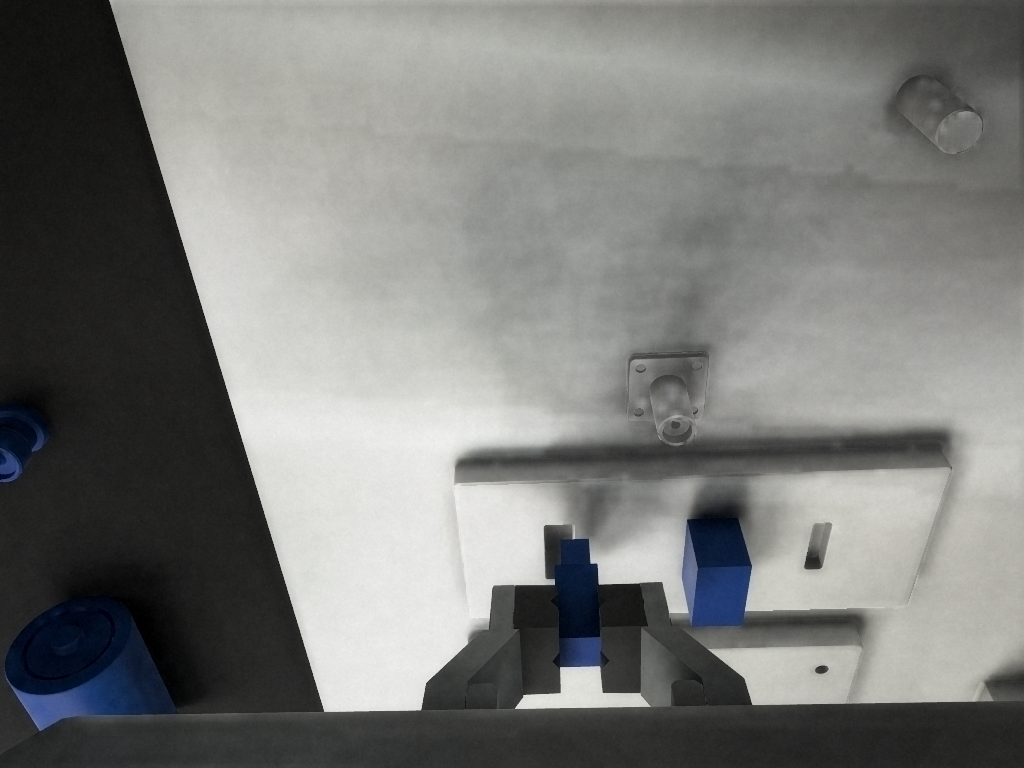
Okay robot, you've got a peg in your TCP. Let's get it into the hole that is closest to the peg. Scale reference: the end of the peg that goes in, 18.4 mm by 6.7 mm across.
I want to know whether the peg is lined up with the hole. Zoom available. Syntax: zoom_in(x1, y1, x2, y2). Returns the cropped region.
zoom_in(510, 490, 740, 720)
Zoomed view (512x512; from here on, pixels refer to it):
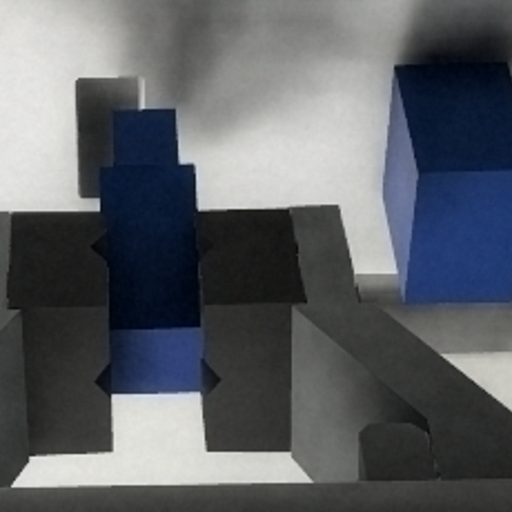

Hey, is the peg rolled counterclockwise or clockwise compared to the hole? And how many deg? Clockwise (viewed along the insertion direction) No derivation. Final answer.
1° counterclockwise

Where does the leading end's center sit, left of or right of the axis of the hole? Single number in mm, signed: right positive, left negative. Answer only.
4

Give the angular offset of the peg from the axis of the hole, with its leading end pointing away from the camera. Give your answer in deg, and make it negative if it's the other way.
2

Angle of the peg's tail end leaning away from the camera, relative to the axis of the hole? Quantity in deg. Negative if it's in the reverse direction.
-2

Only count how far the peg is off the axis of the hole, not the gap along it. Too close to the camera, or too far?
Too close.

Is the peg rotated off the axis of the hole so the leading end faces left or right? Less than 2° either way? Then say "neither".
neither
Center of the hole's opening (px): (110, 139)
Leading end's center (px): (146, 170)
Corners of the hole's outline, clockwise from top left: (74, 79), (143, 76), (145, 196), (79, 199)
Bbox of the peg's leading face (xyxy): [111, 108, 178, 230]
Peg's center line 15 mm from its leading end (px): (151, 279)
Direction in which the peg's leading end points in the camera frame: [0.02, -0.56, 0.82]

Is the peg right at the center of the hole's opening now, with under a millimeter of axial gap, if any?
No
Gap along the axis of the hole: 8 mm
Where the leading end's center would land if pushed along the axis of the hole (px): (142, 114)
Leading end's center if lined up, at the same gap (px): (113, 195)
